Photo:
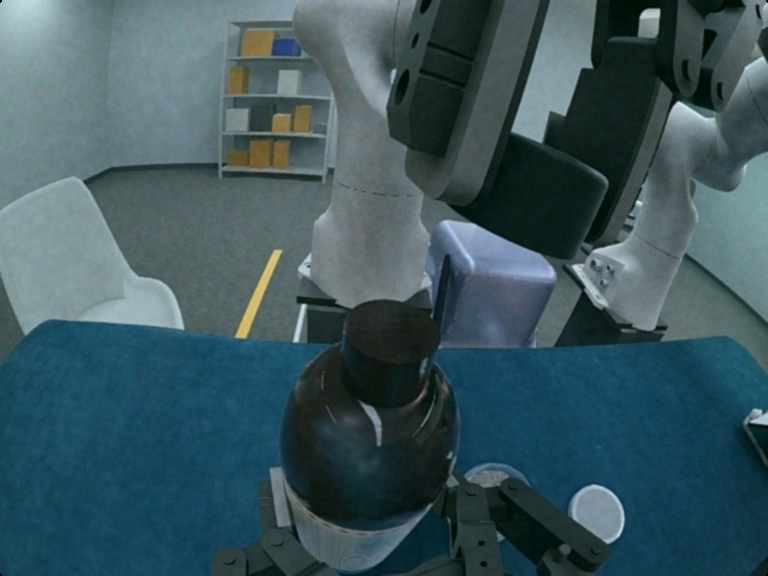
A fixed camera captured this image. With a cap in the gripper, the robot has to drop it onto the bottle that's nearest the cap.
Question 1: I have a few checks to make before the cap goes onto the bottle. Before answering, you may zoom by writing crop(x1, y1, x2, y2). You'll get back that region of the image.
crop(260, 20, 630, 390)
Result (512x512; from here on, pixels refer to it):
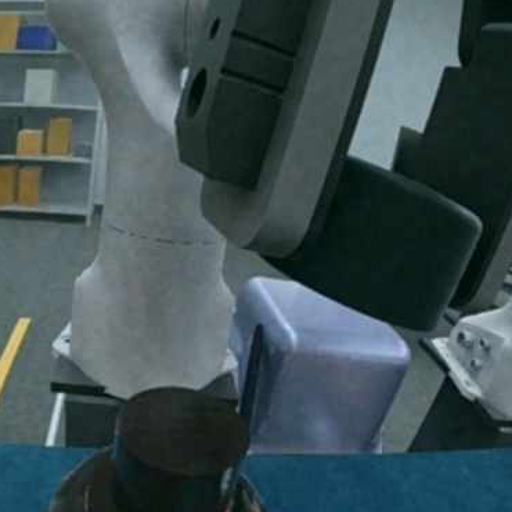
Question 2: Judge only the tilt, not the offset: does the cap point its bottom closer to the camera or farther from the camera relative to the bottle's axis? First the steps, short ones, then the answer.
Bottom at (347, 281)
10 mm back along its center line: (373, 215)
If it were straight, that would be at (367, 212)
The difference has a component of 0.8 px farther from the camera
At about 1.45 px/mm, that's 0.8 / 1.45 = 0.6 mm
Its tail end leans asin(0.6 / 10) = 3° that way, so its bottom points closer to the camera
Answer: closer
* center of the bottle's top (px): (184, 425)
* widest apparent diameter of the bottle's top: 136 px
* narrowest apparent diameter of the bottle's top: 85 px
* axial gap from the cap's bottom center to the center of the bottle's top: 32.7 mm
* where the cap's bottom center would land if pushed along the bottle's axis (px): (284, 457)
